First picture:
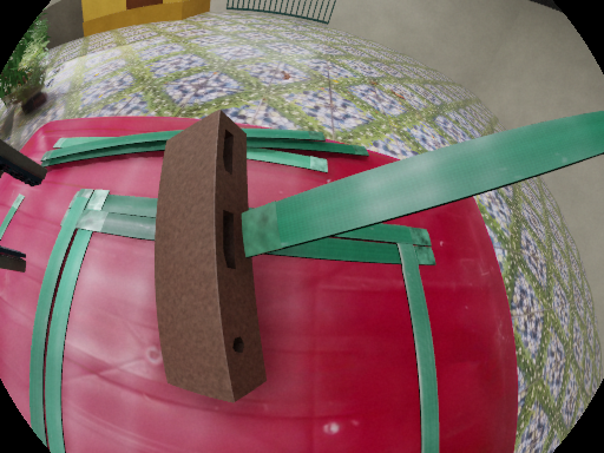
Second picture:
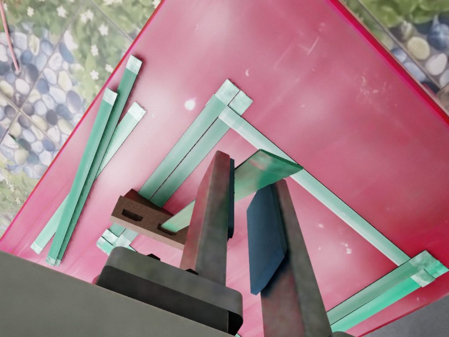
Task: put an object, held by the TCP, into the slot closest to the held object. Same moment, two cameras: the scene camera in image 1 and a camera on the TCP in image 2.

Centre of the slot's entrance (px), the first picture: (228, 239)
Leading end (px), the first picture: (243, 234)
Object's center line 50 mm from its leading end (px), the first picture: (395, 188)
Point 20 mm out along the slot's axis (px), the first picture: (279, 227)
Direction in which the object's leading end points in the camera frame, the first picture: [-0.89, 0.26, 0.38]
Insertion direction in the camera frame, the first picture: [-0.93, 0.21, 0.32]
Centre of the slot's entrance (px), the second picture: (167, 230)
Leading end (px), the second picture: (168, 229)
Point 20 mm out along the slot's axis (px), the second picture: (171, 227)
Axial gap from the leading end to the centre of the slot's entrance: 7 mm
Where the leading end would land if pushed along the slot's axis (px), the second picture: (167, 230)
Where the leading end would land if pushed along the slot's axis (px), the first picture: (228, 238)
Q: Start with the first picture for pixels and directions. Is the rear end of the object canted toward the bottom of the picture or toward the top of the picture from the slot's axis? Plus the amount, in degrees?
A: Up, 3°
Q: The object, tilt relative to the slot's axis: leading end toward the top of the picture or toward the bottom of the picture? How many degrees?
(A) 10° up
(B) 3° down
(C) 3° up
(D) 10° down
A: B
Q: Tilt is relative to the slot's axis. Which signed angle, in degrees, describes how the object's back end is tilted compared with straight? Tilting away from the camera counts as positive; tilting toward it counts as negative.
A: -4°
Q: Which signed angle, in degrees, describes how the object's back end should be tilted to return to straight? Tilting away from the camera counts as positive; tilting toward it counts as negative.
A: +4°
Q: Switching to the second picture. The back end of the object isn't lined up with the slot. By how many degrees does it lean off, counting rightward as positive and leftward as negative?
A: -4°
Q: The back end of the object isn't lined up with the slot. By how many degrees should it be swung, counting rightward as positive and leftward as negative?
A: +4°
